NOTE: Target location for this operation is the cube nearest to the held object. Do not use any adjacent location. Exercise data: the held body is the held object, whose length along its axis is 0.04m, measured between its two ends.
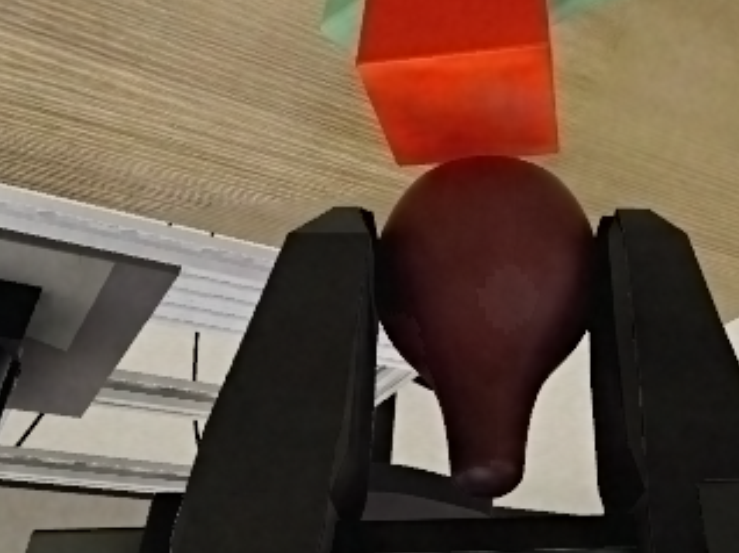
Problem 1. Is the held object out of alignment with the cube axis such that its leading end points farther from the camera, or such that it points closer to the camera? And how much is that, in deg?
Farther, 12°
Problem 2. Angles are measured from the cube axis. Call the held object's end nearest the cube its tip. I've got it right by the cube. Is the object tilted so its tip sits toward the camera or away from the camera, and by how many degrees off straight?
Tip away from the camera, 12°
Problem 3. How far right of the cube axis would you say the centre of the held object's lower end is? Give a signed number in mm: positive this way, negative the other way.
+3.4
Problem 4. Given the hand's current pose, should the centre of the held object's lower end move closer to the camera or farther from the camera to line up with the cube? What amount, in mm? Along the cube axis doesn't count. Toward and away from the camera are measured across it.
Closer, 6.7 mm
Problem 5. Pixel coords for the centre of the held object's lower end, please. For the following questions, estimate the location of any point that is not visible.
(487, 220)
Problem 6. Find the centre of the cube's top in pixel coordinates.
(467, 113)
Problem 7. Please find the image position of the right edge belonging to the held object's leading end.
(581, 220)
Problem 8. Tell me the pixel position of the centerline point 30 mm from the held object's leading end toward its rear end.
(487, 408)
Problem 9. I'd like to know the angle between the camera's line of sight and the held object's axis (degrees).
49°
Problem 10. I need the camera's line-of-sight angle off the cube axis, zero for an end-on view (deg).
53°
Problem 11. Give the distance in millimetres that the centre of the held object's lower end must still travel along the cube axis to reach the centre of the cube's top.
15.4 mm
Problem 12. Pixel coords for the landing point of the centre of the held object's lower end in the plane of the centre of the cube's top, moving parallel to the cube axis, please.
(488, 138)
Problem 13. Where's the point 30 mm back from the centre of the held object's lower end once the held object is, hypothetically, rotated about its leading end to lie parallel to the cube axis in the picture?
(487, 430)
